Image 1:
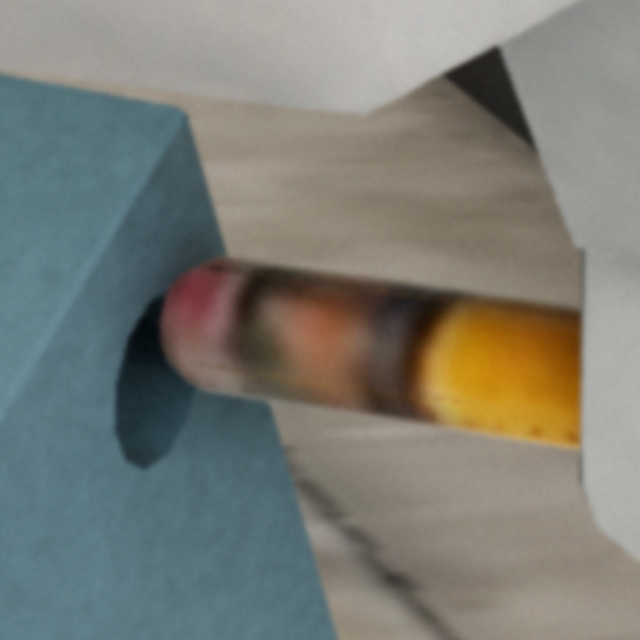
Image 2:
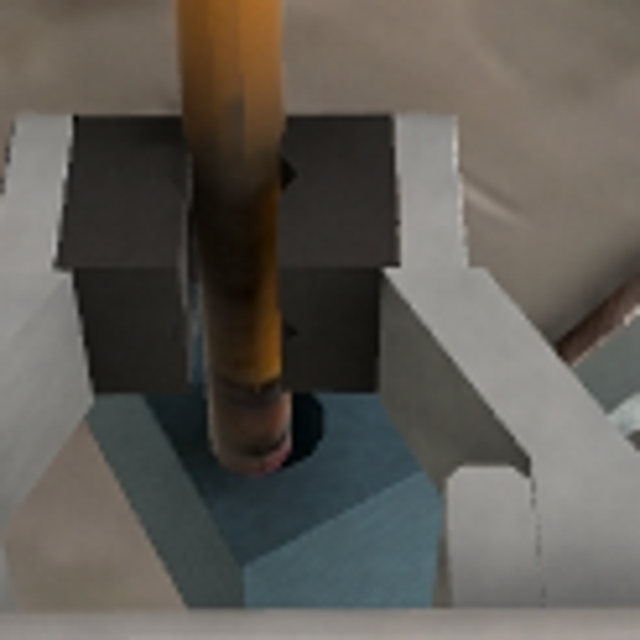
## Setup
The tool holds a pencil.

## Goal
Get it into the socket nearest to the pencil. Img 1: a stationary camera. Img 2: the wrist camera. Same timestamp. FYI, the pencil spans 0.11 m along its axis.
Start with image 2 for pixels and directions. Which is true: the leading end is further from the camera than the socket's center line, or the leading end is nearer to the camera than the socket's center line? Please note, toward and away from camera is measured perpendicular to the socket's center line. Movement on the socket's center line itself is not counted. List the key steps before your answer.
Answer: Image 2: leading end at (252, 448), socket at (272, 422)
Image 1: leading end at (183, 319), socket at (158, 379)
Let g be the gap along the axis, d the offset away from image 2's camera, and s the offset to the right in image 2
s ≈ -2.3 mm
In image 2 it looks -2.4 mm out along the axis: 0.55 g + 0.83 d + 0.01 s = -2.4
In image 1 it looks 0.7 mm out along the axis: 0.9 g + 0.19 d - 0.38 s = 0.7
Solving: g = 0.5 mm, d = -3.2 mm
Answer: Nearer

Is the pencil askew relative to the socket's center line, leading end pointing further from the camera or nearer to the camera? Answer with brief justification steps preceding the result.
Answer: Leading end at (252, 448)
50 mm back along its center line: (235, 137)
If it were straight, that would be at (231, 109)
The difference has a component of 26.9 px nearer to the camera
At about 8.77 px/mm, that's 26.9 / 8.77 = 3.1 mm
Its back end leans asin(3.1 / 50) = 4° that way, so its leading end points further from the camera
Answer: Further

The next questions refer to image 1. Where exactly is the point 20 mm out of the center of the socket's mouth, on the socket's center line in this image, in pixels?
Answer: (455, 444)

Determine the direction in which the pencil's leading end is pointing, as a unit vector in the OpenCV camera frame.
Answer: [-0.88, -0.14, 0.45]

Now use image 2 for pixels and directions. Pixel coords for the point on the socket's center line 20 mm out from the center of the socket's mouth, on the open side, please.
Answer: (267, 304)

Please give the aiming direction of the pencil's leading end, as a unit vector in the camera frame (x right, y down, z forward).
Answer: [-0.01, 0.71, 0.70]

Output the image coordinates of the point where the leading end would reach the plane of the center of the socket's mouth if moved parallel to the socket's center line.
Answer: (252, 451)

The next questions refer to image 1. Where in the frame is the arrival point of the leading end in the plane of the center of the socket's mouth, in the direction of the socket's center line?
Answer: (175, 317)

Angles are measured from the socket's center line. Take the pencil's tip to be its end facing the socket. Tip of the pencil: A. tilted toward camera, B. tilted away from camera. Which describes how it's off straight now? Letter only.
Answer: B

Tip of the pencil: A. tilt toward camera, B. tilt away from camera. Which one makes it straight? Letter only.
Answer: A
